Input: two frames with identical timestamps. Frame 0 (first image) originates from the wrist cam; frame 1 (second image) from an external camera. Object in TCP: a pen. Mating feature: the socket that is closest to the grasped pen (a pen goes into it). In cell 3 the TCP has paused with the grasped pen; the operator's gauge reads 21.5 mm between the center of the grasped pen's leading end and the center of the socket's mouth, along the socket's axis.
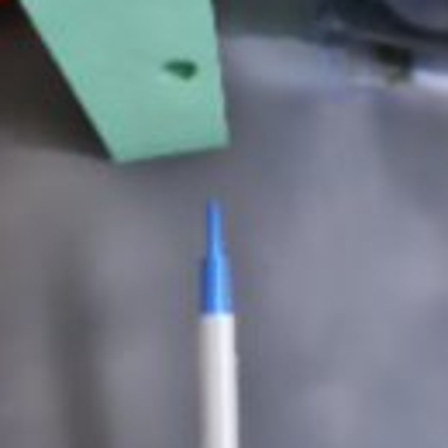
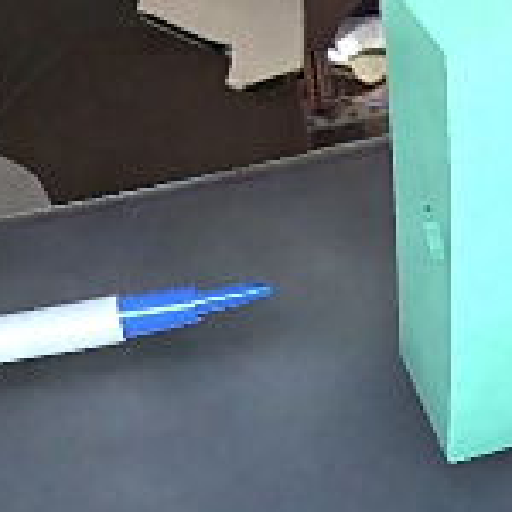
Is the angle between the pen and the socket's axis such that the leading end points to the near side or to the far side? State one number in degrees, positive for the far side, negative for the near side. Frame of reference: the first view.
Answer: -4
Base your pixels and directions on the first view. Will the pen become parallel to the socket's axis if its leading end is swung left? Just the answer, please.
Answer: Yes
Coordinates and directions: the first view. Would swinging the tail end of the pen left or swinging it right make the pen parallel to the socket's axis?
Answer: Right
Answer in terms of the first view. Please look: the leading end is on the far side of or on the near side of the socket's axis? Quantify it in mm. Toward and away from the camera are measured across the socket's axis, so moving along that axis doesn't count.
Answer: 0.2 mm to the near side
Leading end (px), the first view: (212, 201)
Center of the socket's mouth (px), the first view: (175, 72)
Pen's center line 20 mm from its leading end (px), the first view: (216, 328)
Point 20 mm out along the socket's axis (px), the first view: (192, 195)
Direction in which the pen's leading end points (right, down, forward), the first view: [-0.03, -1.00, -0.04]
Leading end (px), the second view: (270, 288)
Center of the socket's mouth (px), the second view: (433, 233)
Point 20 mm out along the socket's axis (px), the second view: (276, 270)
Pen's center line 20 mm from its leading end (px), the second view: (106, 320)
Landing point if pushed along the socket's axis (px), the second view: (441, 247)
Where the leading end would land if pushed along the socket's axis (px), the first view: (193, 68)
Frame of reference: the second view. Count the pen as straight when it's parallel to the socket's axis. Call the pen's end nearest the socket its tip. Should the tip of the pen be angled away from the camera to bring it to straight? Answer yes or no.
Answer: yes
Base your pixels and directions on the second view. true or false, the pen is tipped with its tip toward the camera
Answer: true
